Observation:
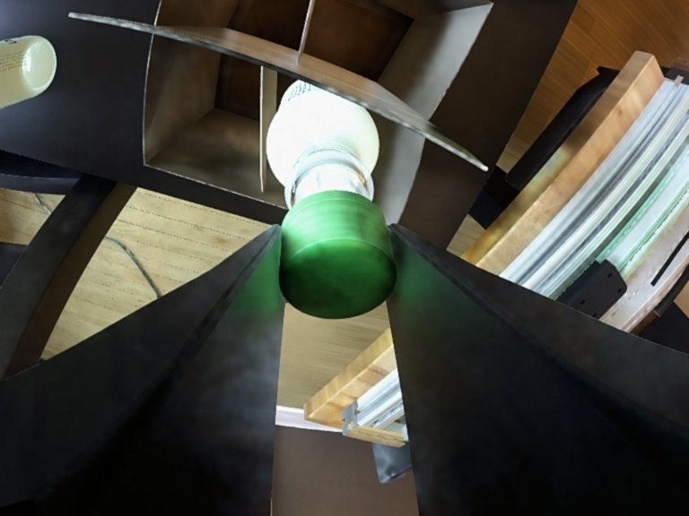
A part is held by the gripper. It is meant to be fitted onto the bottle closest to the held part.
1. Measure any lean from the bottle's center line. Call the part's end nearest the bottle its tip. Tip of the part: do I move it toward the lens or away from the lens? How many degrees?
Away from the lens, 9°
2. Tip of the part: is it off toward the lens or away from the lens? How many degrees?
Toward the lens, 9°
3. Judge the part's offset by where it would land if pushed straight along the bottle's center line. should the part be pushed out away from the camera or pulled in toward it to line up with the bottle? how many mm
pulled in toward the camera, 0.7 mm
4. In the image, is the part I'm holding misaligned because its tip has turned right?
Yes
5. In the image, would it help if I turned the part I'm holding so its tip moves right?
No
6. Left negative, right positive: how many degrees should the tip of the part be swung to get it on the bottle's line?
-2°
